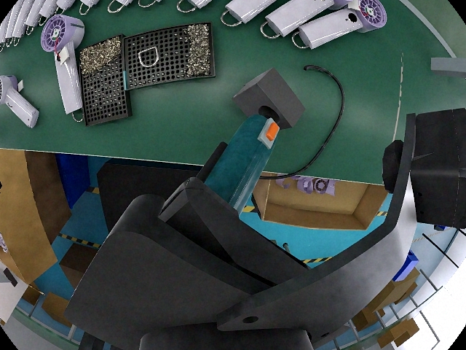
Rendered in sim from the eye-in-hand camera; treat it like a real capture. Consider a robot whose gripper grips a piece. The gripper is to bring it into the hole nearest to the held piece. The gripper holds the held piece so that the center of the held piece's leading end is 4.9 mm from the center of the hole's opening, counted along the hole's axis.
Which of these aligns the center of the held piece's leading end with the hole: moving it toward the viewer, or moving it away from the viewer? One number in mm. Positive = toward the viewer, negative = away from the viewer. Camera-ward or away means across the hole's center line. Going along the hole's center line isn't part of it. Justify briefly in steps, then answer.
Leading end at (266, 118), hole at (268, 115)
Gap along the axis ≈ 4.9 mm
Pushed straight in, it lands at (269, 115)
Its miss has a component of 0.2 px toward the viewer
Scale that way ≈ 0.5 px/mm
Offset = 0.2 / 0.5 = 0.4 mm
So: -0.4
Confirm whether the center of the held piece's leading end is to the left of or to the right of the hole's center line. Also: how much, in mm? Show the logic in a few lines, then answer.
Leading end at (266, 118), hole at (268, 115)
Gap along the axis ≈ 4.9 mm
Pushed straight in, it lands at (269, 115)
Its miss has a component of 0.0 px to the right
Scale that way ≈ 0.9 px/mm
Offset = 0.0 / 0.9 = 0.0 mm
So: 0.0 mm
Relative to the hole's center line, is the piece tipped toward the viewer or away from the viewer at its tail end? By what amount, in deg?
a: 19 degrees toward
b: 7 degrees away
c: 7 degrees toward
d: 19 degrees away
a
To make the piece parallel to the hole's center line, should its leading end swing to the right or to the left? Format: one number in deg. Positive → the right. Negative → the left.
6
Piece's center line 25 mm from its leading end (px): (259, 131)
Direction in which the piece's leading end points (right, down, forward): [0.42, -0.73, 0.53]
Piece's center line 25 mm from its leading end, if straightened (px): (254, 133)
